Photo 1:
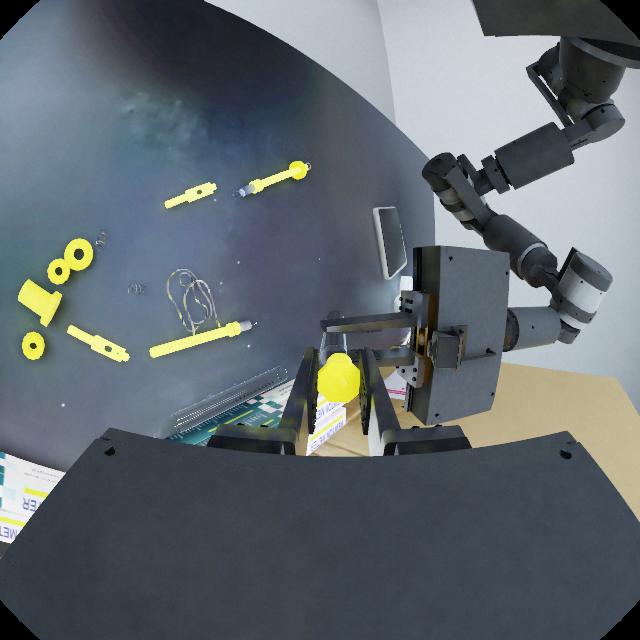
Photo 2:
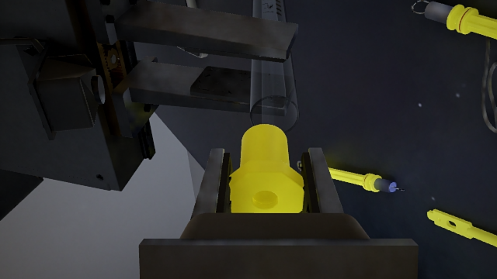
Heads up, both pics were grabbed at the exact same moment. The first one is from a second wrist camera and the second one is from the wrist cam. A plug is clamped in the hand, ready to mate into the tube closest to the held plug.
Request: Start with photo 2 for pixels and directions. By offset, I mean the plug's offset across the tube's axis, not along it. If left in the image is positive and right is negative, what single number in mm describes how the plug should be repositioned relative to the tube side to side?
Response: -4 mm

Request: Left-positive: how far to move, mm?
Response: -4 mm

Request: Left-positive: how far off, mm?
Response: 4 mm
